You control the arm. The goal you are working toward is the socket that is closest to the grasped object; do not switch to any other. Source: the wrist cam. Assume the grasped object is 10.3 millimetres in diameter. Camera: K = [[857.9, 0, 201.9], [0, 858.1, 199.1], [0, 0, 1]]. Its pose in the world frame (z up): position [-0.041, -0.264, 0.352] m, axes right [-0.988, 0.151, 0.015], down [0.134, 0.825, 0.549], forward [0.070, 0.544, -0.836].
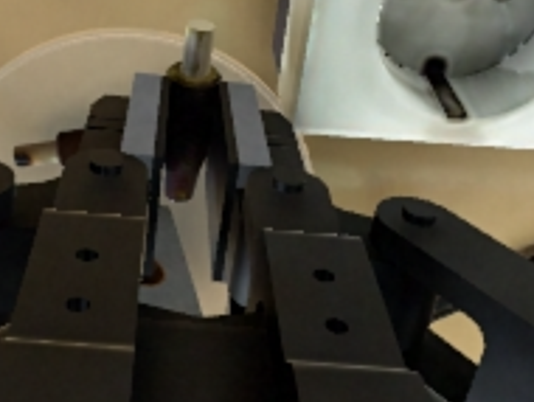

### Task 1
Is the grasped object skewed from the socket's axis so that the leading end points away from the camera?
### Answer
Yes

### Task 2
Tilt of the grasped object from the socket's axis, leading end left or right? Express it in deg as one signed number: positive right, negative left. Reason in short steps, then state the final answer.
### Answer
Leading end at (178, 194)
30 mm back along its center line: (195, 64)
If it were straight, that would be at (235, 70)
The difference has a component of 38.6 px left
At about 5.34 px/mm, that's 38.6 / 5.34 = 7.2 mm
Its tail end leans asin(7.2 / 30) = 14° that way, so its leading end points right
Answer: 14

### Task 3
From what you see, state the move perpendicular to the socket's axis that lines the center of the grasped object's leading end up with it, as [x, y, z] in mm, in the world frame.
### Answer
[-0.7, 0.4, -7.0]

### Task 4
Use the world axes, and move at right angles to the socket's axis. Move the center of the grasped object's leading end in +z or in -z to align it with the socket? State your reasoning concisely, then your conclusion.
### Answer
Move right ≈ -0.8 mm, along [-0.84, 0.50, 0.22]
Move away from the camera ≈ 7.0 mm, along [-0.19, 0.11, -0.98]
z: -0.8 × 0.22 + 7.0 × -0.98 = -7.0 mm
Answer: -z

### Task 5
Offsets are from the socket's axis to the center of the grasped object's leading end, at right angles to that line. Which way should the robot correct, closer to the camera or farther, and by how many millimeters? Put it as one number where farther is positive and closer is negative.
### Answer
+7.0 mm

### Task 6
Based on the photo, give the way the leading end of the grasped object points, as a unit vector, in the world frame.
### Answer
[0.27, 0.96, -0.05]

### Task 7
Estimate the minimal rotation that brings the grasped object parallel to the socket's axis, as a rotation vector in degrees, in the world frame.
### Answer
[2, -1, -15]

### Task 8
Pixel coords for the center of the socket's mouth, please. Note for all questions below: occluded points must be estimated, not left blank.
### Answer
(140, 268)

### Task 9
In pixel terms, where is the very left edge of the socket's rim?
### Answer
(118, 258)

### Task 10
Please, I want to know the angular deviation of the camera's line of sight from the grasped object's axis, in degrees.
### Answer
55°

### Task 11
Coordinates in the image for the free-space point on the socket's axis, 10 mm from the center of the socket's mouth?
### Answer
(155, 235)

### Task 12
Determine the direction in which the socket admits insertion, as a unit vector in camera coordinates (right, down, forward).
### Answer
[-0.37, 0.78, 0.50]

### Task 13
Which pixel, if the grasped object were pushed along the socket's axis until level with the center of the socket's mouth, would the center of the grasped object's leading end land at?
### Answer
(136, 286)
